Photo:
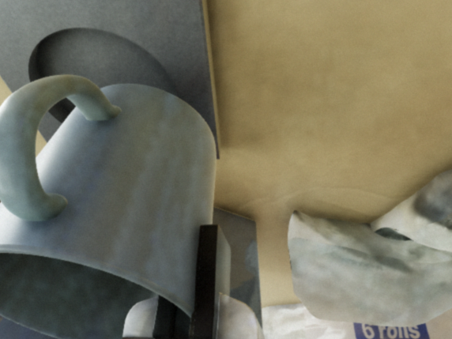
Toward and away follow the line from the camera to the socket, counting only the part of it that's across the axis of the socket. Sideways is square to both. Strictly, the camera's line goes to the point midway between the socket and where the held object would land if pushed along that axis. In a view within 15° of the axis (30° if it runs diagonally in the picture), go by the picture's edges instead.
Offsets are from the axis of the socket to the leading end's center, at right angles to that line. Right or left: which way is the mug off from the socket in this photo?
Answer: It's off to the right.
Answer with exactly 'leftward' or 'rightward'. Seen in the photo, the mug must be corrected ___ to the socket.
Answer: leftward
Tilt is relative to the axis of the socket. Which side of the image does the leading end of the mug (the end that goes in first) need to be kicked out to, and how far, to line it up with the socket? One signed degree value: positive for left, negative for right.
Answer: 4°
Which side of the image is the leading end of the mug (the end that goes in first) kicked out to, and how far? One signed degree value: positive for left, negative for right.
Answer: -4°
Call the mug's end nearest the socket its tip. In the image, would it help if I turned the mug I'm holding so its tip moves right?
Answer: No
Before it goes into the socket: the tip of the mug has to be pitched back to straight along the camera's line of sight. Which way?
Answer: Toward the lens
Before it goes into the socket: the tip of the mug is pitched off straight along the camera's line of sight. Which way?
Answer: Away from the lens
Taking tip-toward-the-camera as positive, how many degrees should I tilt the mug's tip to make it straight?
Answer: 5 degrees
